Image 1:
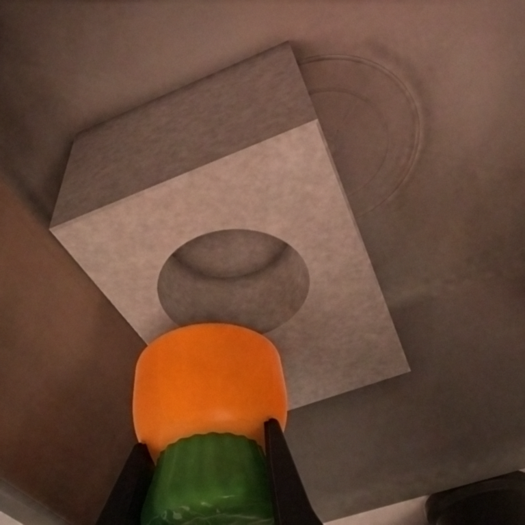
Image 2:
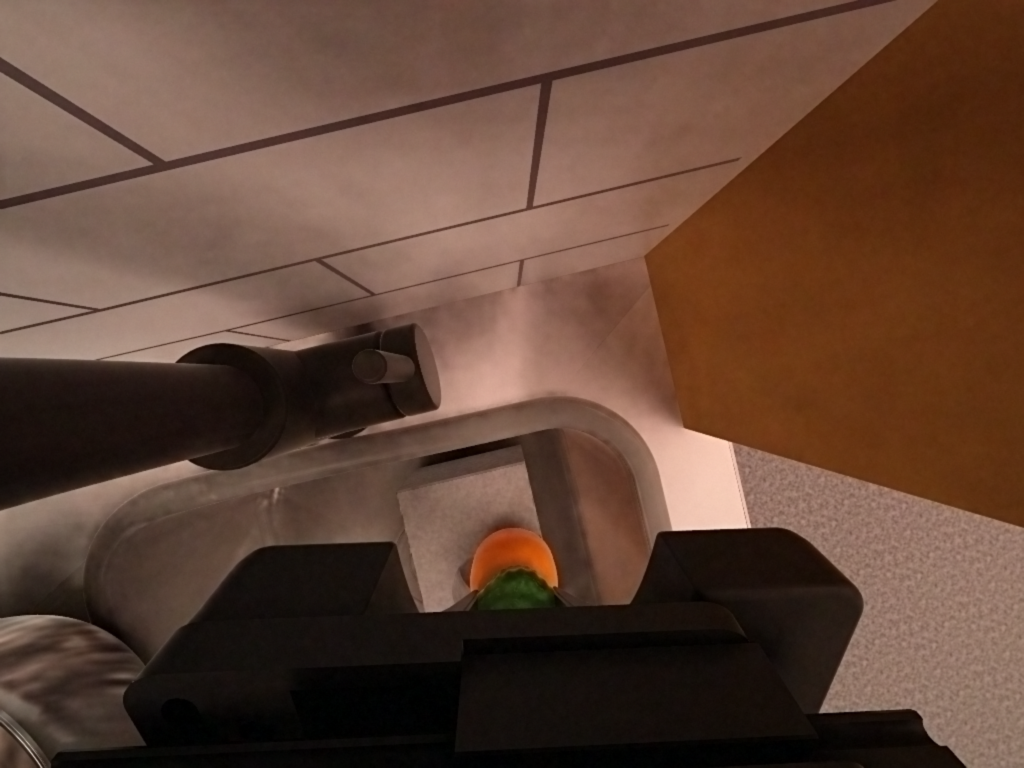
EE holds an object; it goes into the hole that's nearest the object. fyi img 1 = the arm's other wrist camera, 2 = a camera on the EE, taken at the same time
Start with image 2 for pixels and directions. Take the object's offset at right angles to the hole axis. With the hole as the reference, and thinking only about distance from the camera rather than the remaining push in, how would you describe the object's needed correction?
Further from the camera
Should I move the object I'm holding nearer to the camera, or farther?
I should move it farther.
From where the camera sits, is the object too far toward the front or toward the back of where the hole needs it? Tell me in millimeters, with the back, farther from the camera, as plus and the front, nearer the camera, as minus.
-16.2 mm
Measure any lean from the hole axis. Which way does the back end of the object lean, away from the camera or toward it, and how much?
Toward the camera, 4.0 degrees.
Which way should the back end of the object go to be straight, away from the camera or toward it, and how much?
Away from the camera, 4.0 degrees.
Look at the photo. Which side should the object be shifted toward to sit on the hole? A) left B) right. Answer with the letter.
A
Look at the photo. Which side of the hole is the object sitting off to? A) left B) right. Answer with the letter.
B
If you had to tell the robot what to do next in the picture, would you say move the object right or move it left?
I'd say move it left.
